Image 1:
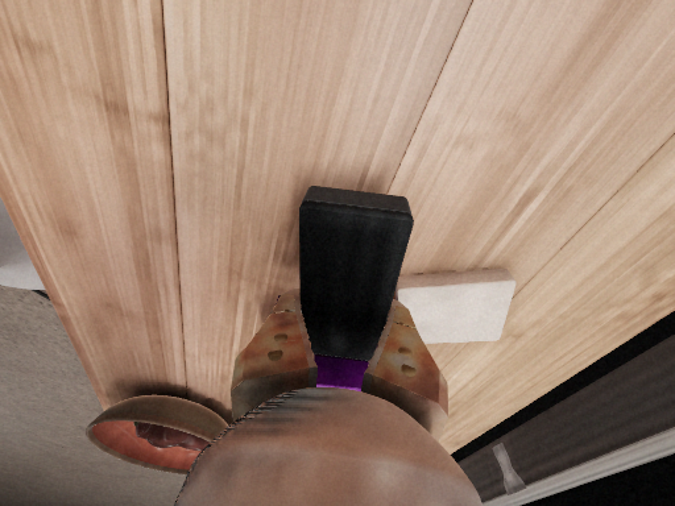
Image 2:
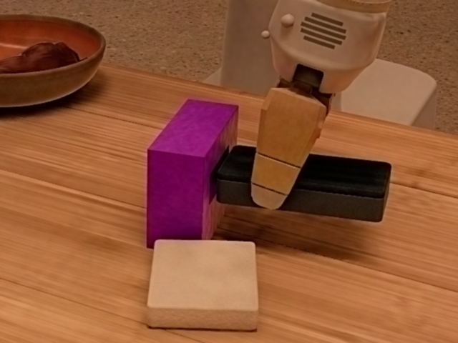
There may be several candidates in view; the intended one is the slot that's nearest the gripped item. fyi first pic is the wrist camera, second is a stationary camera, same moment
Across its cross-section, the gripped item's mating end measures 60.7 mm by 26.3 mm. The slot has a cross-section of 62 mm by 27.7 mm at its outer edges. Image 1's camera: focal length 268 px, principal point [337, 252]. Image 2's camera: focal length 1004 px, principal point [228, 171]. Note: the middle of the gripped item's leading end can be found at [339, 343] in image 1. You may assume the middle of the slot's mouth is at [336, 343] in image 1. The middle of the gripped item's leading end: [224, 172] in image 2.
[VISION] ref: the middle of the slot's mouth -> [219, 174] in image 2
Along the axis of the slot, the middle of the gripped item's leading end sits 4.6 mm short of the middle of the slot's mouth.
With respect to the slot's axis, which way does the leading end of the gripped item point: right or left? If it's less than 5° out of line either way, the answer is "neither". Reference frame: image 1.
neither
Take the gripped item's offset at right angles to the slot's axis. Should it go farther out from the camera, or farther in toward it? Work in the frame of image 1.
Farther out from the camera, 3.0 mm.
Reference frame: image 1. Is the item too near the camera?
Yes
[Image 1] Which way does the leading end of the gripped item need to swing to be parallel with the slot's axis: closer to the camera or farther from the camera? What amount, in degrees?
Closer, 1°
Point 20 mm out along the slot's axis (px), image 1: [339, 328]
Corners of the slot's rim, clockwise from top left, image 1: [303, 326], [372, 334], [373, 362], [297, 354]
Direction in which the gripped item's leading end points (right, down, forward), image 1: [-0.08, 0.80, 0.60]
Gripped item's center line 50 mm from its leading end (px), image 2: [285, 180]
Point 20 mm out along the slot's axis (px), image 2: [243, 177]
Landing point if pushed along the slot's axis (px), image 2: [218, 171]
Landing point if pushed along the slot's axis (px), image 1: [339, 347]
